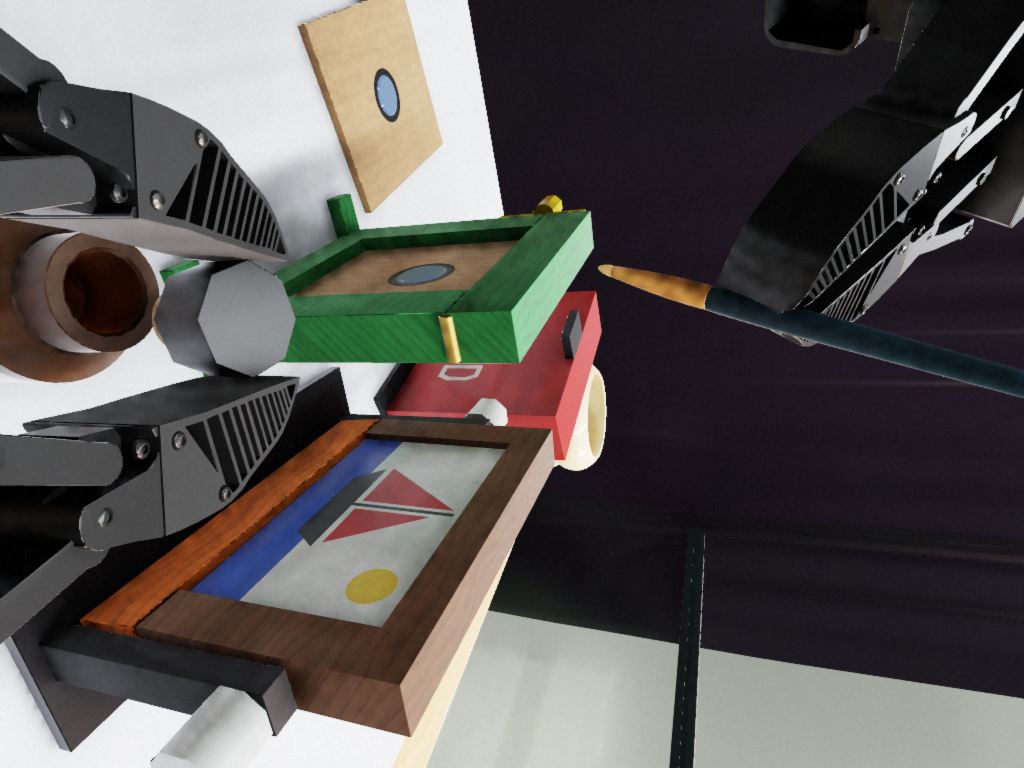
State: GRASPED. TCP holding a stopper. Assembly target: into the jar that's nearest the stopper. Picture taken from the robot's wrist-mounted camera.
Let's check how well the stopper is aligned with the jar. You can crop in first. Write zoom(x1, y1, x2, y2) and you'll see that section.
zoom(20, 160, 360, 500)
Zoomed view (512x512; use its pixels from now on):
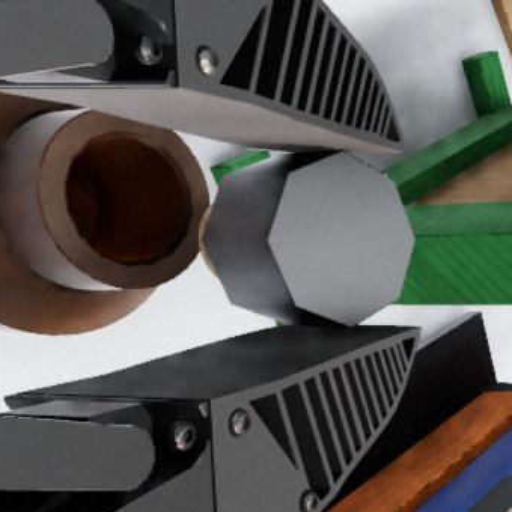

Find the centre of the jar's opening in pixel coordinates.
[132, 199]

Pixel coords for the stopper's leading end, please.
[245, 240]

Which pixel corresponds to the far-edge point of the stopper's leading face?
[291, 238]

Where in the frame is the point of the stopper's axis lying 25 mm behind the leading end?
[332, 239]

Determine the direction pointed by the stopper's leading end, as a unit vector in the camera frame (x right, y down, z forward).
[-0.89, -0.04, 0.46]

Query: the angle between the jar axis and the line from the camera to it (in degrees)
37.5°

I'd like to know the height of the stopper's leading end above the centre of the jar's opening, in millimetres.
14.2 mm

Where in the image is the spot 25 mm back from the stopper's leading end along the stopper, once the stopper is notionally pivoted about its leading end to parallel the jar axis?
[347, 237]

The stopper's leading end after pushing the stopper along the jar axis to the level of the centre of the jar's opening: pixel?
[192, 242]

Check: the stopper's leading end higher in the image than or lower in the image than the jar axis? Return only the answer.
Lower

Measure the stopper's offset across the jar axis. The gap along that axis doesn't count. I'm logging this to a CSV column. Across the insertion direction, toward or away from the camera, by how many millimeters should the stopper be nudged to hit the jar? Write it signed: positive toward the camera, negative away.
11.5

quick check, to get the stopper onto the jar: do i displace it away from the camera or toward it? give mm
toward the camera, 11.5 mm

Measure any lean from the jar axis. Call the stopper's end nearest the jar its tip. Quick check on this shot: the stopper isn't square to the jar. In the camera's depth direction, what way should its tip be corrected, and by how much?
Toward the camera, 7.9°

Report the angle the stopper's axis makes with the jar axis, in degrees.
7.9°
